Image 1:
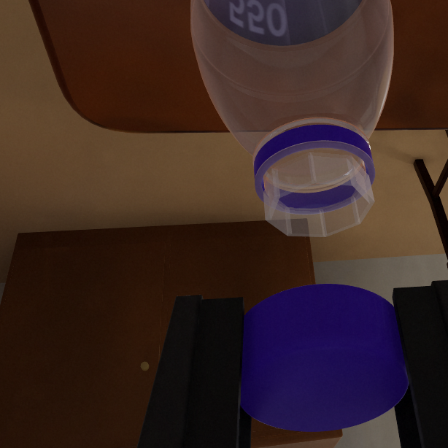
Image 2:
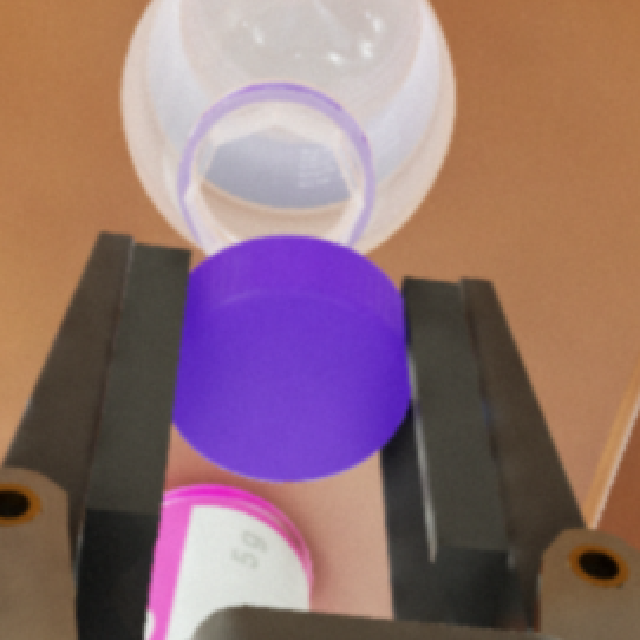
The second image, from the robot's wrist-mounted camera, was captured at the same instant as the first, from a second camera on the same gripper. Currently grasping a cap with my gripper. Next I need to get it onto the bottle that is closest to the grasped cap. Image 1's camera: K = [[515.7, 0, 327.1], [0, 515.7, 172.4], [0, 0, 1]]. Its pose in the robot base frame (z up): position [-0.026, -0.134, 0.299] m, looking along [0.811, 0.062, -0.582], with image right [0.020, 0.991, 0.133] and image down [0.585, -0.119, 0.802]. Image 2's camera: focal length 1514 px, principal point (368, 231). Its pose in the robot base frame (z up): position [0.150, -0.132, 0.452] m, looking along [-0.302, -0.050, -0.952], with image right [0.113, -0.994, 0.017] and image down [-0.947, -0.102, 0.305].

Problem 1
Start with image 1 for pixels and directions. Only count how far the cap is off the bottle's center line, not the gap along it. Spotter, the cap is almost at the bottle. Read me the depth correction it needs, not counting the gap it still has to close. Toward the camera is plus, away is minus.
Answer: -8 mm
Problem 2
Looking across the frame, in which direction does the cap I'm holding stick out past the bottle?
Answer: To the left.
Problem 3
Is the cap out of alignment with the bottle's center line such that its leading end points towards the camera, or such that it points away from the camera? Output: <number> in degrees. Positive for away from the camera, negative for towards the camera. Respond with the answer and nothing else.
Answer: 15
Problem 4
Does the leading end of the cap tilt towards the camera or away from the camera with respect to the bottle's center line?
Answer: away
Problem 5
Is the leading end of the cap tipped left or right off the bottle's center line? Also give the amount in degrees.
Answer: right, 2°
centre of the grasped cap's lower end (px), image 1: (319, 336)
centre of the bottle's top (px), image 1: (319, 210)
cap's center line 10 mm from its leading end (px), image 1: (323, 384)
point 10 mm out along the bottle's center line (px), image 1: (325, 246)
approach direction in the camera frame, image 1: [-0.13, -0.80, 0.58]
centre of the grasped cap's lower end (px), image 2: (288, 336)
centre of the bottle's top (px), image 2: (274, 203)
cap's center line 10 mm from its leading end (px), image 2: (286, 384)
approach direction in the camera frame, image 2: [-0.02, -0.31, 0.95]
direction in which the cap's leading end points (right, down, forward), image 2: [-0.03, -0.54, 0.84]
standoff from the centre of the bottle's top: 34 mm
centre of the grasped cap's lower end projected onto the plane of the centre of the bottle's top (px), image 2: (295, 255)
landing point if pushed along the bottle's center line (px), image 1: (301, 195)
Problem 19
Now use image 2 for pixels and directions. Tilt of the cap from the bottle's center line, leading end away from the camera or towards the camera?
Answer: towards
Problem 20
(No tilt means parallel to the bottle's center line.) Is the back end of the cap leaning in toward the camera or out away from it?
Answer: away
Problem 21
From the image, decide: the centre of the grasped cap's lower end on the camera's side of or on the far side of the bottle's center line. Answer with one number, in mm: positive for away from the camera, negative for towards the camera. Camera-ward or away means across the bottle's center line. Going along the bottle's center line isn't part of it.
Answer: 8
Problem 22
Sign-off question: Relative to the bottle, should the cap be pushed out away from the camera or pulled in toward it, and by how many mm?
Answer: In toward the camera, 8 mm
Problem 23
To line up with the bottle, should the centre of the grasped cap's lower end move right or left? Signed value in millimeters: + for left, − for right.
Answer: 4
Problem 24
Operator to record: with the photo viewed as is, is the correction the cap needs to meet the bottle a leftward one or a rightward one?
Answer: Leftward
